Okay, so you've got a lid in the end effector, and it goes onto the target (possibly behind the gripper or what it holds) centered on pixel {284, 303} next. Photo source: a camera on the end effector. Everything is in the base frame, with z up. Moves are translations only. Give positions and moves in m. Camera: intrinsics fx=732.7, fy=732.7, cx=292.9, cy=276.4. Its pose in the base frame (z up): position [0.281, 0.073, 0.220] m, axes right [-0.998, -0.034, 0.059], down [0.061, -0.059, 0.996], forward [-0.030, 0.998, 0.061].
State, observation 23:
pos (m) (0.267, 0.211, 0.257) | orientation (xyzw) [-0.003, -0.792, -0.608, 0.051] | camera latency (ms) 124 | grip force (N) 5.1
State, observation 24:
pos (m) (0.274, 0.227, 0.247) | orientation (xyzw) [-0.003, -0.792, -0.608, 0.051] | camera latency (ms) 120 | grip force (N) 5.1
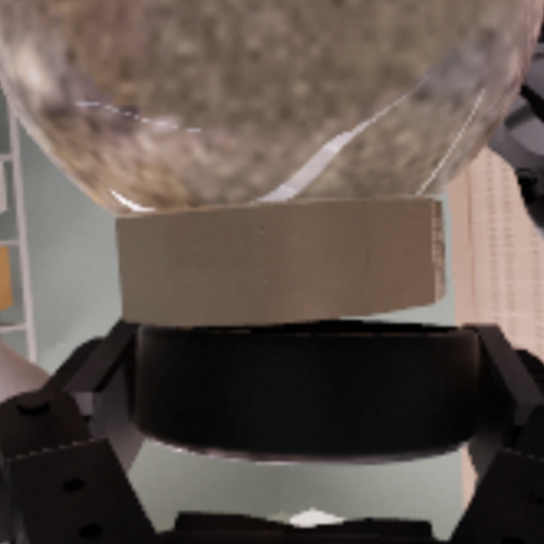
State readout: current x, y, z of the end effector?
(0.274, 0.227, 0.247)
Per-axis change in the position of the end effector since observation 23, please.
(0.007, 0.016, -0.010)
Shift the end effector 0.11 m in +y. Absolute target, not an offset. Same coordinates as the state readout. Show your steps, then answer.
Now at (0.274, 0.227, 0.247)
Move by (0.000, 0.110, 0.000)
x: 0.274 + 0.000 = 0.274
y: 0.227 + 0.110 = 0.337
z: 0.247 + 0.000 = 0.247
=> (0.274, 0.337, 0.247)
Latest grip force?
5.1 N
